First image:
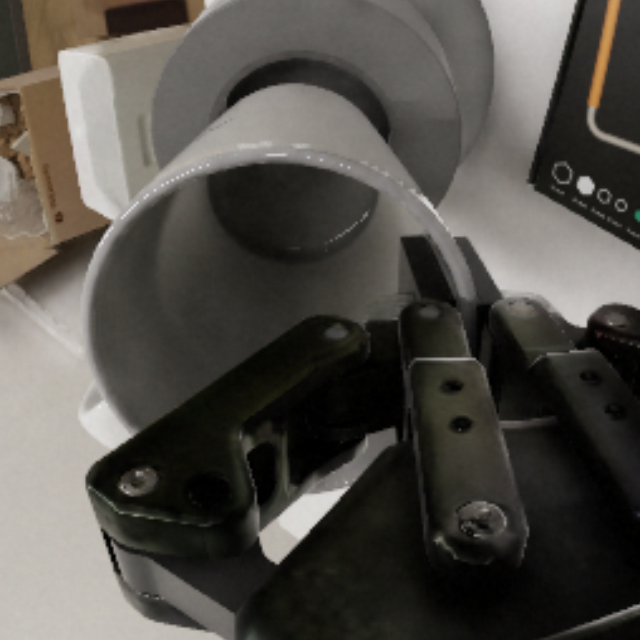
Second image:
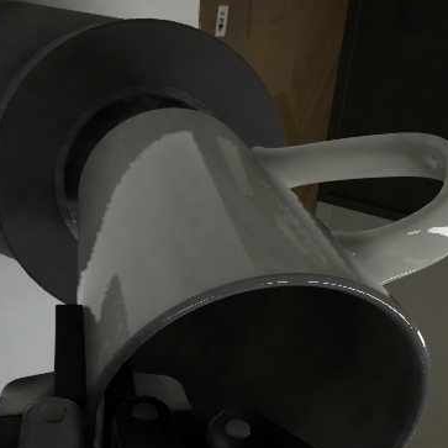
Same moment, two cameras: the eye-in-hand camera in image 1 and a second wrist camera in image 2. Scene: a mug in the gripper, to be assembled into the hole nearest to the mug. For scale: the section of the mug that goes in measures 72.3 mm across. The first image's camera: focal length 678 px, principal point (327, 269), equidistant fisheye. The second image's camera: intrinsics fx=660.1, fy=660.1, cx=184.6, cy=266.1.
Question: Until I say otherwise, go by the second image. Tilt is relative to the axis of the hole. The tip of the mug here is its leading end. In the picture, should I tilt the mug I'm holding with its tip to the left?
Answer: Yes
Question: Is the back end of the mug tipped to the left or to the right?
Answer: left
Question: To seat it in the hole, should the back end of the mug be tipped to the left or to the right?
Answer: right
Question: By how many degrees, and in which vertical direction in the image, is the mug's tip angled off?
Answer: 12.9° up
